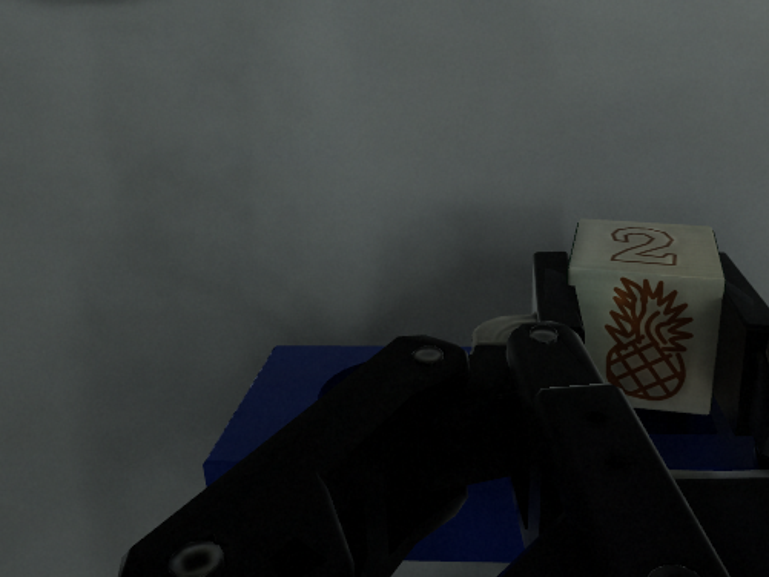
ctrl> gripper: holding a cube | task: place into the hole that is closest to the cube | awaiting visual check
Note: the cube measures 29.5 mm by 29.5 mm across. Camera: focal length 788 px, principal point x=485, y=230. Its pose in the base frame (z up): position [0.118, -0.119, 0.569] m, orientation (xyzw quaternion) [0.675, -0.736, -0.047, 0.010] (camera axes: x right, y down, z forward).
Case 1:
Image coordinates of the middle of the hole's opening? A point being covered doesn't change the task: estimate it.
x=633, y=393

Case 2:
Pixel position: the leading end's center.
x=635, y=371

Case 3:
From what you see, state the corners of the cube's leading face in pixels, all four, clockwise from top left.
x=572, y=334, x=700, y=345, x=711, y=416, x=561, y=401

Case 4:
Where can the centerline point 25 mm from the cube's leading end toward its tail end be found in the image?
x=643, y=265

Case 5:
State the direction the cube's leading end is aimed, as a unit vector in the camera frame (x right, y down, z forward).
[0.00, 0.94, 0.35]

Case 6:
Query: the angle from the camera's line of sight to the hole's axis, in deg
58 degrees

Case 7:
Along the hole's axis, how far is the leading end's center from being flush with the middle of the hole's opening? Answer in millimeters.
7.1 mm

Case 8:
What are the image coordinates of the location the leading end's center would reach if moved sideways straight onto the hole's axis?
x=635, y=366

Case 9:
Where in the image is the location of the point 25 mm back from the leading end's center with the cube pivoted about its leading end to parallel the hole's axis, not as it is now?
x=641, y=265

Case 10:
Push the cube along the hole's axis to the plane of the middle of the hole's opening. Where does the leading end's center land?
x=634, y=399

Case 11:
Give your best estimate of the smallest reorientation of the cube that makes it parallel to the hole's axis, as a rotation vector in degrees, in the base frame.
[0, 0, 1]

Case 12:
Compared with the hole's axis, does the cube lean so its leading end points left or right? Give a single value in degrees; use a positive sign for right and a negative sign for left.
-1

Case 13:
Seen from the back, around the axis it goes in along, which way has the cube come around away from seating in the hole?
Clockwise

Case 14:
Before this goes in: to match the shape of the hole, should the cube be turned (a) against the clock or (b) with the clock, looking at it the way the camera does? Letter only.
a

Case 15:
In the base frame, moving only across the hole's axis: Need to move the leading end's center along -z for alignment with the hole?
yes

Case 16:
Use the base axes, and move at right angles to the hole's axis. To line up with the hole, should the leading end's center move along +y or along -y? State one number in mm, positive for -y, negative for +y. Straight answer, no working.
0.3

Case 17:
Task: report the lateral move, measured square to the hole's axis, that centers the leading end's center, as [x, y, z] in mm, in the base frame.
[0.6, -0.3, -2.4]

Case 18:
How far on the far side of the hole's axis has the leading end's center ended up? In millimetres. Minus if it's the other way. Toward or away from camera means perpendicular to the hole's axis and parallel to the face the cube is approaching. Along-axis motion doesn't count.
-2.5

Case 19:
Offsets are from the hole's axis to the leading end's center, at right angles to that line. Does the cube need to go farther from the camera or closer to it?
Farther from the camera, by 2.5 mm.

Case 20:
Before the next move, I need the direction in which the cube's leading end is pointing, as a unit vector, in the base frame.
[-0.96, 0.10, -0.27]

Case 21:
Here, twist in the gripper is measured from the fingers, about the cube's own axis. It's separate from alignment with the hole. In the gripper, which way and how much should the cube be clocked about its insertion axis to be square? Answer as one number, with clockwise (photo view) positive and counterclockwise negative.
-10°
